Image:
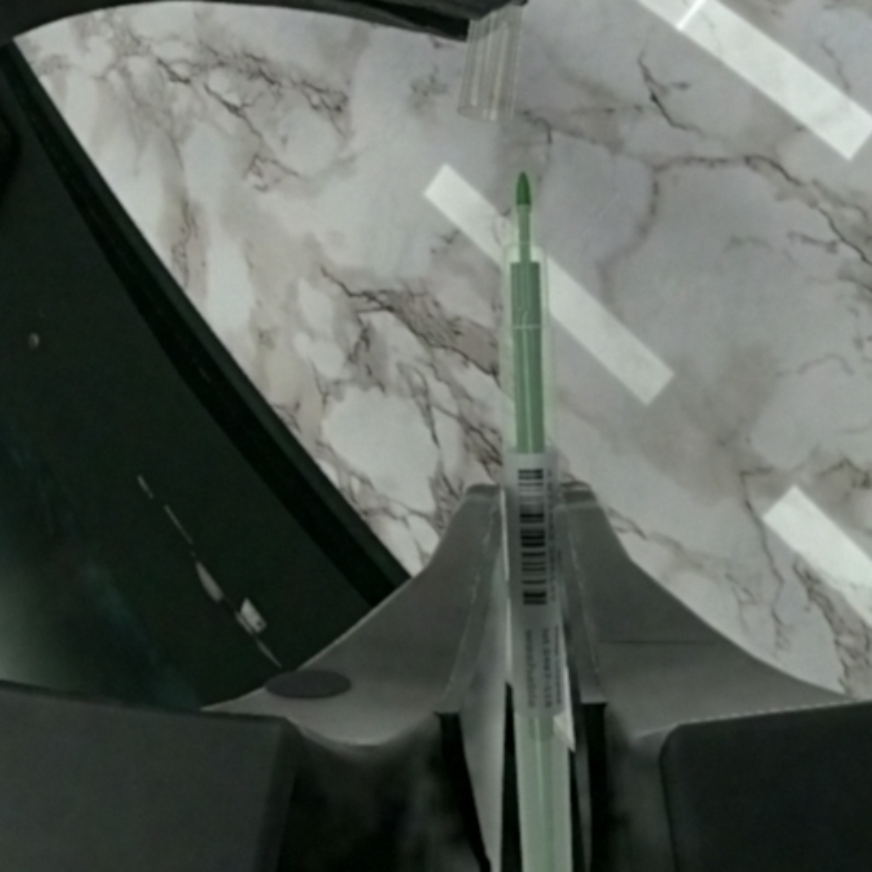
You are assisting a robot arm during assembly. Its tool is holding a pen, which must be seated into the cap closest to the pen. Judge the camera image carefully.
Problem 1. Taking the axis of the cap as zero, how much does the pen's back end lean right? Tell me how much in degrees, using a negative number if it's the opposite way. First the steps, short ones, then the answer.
Leading end at (522, 171)
50 mm back along its center line: (531, 458)
If it were straight, that would be at (492, 459)
The difference has a component of 39.6 px right
At about 5.79 px/mm, that's 39.6 / 5.79 = 6.8 mm
Its back end leans asin(6.8 / 50) = 8° that way, so its leading end points left
=> 8
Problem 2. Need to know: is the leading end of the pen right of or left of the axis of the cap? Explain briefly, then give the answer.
Leading end at (522, 171), cap at (483, 114)
Gap along the axis ≈ 12.4 mm
Pushed straight in, it lands at (530, 103)
Its miss has a component of 45.0 px right
Scale that way ≈ 5.51 px/mm
Offset = 45.0 / 5.51 = 8.2 mm
=> Right
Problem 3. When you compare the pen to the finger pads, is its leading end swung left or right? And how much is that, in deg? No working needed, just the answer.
0°
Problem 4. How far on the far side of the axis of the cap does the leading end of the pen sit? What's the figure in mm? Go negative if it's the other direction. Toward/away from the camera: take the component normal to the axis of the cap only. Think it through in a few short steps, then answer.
Leading end at (522, 171), cap at (483, 114)
Gap along the axis ≈ 12.4 mm
Pushed straight in, it lands at (530, 103)
Its miss has a component of 15.9 px towards the camera
Scale that way ≈ 1.59 px/mm
Offset = 15.9 / 1.59 = 10.0 mm
=> -10.0
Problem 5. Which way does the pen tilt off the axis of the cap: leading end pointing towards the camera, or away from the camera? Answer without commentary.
Towards
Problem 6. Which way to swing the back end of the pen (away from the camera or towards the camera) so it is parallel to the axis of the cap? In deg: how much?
Towards, 3°
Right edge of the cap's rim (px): (506, 116)
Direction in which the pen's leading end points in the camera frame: [-0.03, -1.00, -0.06]
